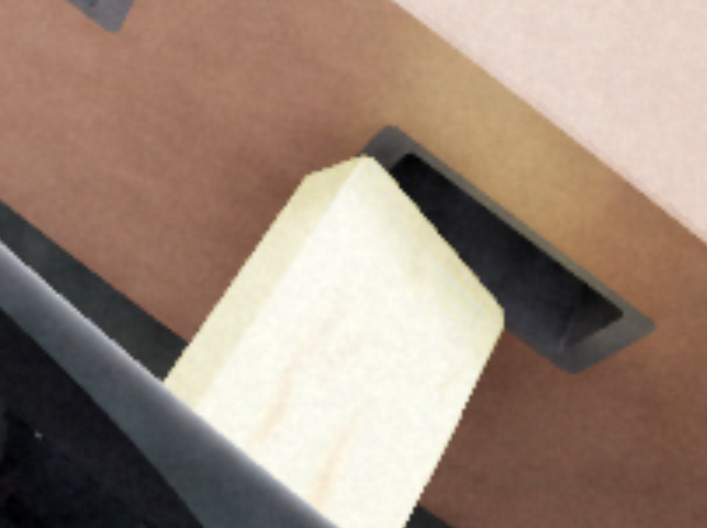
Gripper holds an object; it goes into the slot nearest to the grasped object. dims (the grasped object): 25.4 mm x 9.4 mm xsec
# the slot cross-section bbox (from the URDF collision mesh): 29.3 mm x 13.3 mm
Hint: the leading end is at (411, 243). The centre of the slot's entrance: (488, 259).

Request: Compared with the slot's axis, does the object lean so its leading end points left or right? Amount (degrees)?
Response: 0°
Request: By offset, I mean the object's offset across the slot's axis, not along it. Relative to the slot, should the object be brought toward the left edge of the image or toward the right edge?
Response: It should be brought toward the right edge.
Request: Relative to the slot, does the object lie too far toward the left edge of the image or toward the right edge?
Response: It lies too far toward the left edge.
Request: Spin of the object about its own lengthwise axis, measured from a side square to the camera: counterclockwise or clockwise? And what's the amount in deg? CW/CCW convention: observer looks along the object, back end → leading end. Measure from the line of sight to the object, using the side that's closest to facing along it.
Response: Clockwise, 31°
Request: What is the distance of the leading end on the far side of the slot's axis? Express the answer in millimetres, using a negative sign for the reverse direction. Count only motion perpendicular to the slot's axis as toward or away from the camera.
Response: -0.3
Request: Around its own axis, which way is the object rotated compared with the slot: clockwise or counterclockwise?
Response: Clockwise
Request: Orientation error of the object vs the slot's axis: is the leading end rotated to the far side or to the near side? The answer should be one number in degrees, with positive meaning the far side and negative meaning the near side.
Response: 0
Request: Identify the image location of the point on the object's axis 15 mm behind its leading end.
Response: (350, 349)
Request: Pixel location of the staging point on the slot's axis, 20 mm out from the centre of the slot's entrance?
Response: (414, 406)
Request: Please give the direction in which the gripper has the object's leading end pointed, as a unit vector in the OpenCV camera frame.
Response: [0.47, -0.61, 0.64]
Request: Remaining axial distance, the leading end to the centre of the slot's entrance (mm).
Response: 2.9 mm
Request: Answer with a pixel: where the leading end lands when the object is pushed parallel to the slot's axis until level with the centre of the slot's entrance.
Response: (422, 223)
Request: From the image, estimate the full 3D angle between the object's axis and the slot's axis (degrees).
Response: 0°
